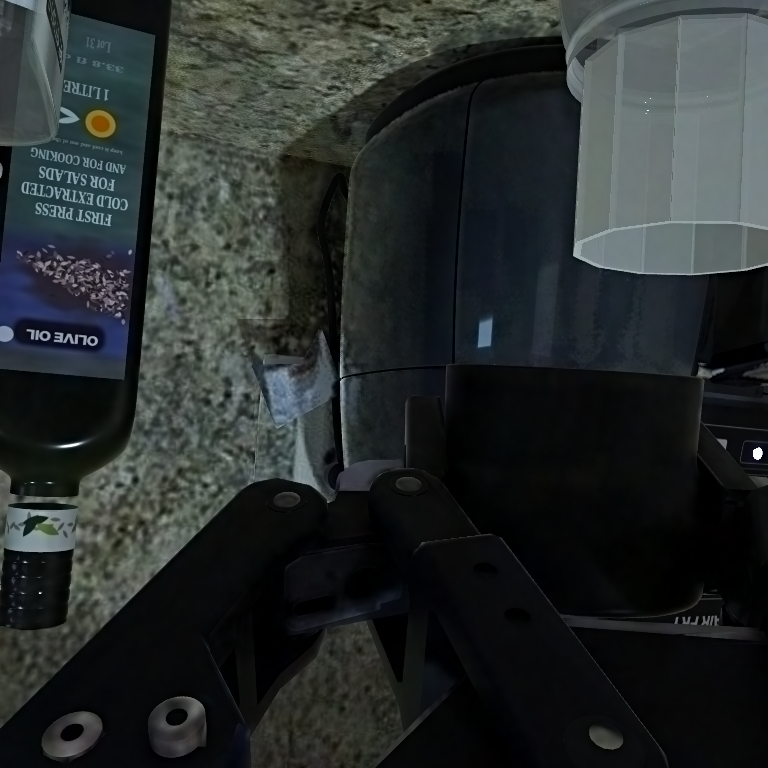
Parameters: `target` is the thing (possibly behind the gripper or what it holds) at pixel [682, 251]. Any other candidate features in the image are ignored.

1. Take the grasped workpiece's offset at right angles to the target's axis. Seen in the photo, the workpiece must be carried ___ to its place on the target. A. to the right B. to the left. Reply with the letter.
A
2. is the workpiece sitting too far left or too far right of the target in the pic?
too far left
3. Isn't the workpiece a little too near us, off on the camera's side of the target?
Yes
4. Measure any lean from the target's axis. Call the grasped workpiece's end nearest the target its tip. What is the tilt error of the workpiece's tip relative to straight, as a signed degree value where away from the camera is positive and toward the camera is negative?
-5°
